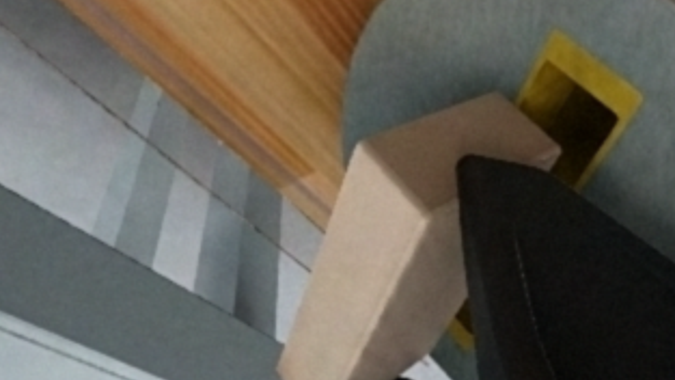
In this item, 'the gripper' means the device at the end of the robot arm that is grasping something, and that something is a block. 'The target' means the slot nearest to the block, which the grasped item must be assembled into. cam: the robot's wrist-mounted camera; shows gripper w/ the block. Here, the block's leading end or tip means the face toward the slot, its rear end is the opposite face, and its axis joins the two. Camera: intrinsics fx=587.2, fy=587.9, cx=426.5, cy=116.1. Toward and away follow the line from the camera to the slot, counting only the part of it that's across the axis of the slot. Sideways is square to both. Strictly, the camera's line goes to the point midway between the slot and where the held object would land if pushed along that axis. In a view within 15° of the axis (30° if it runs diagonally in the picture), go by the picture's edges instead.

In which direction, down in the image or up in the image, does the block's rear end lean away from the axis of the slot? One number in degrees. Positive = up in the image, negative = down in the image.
0
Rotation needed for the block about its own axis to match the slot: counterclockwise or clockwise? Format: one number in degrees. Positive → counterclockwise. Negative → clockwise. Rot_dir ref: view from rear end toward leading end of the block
1
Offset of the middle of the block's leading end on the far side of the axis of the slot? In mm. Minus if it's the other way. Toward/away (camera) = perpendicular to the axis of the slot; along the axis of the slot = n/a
5.4
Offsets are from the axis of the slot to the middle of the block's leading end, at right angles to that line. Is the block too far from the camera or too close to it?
Too far from the camera, by 5.4 mm.
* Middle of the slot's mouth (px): [503, 216]
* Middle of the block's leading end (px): [461, 239]
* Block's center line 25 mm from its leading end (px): [350, 304]
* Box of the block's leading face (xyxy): [390, 88, 567, 352]
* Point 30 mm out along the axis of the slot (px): [375, 291]
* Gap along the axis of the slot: 6.6 mm
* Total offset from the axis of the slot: 5.4 mm
